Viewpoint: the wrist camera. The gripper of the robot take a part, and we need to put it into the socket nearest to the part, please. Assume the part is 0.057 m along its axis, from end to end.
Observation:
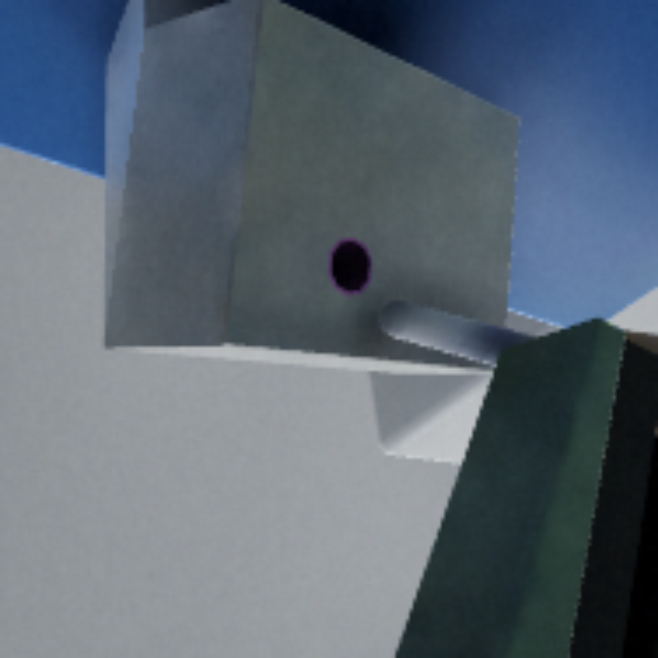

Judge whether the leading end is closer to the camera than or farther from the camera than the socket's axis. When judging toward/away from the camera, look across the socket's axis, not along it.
farther
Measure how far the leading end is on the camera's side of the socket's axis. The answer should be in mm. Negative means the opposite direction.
-6.3
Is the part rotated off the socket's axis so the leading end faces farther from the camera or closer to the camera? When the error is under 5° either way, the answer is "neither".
neither
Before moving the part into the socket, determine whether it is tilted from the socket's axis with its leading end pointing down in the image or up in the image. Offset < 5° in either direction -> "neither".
up
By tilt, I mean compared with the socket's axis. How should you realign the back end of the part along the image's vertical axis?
Tilt it up
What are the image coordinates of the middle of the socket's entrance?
(350, 266)
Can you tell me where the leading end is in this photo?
(389, 317)
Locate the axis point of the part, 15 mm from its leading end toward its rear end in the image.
(460, 332)
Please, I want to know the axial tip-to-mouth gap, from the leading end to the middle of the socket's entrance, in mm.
1.0
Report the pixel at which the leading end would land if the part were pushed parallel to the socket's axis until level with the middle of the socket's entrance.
(385, 317)
